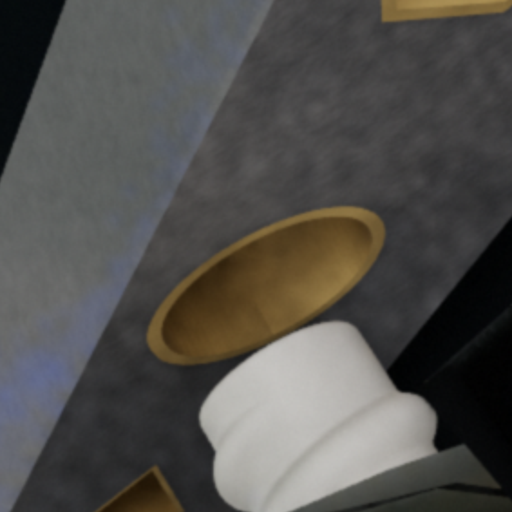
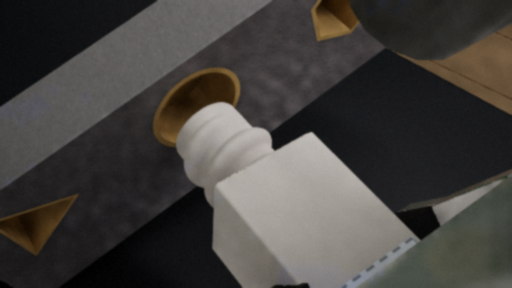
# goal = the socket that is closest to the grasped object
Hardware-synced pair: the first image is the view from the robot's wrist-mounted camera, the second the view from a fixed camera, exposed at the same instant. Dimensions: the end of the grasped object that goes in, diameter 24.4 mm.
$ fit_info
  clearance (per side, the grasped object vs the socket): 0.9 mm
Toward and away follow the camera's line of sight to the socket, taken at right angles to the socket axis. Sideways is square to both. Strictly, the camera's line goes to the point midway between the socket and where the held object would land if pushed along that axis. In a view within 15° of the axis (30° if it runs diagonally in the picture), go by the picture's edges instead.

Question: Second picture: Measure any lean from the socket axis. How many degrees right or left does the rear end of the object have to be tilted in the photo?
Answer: 2° left.

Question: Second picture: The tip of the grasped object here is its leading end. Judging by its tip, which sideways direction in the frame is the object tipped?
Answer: Left

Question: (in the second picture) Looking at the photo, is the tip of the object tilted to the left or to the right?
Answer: To the left.

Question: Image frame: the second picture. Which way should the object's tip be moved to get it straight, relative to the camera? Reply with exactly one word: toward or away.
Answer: away

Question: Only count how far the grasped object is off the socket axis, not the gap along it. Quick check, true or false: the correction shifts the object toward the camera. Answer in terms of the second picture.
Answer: False

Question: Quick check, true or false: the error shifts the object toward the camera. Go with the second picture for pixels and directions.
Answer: True

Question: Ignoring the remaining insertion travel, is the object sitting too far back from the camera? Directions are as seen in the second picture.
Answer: No.

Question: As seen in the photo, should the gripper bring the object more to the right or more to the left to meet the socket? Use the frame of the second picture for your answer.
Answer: It should bring it more to the right.

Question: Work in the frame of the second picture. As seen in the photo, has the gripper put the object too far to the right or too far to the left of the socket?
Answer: It has put it too far to the left.

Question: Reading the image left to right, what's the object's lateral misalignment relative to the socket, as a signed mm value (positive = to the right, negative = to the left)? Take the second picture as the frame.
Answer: -2.1 mm
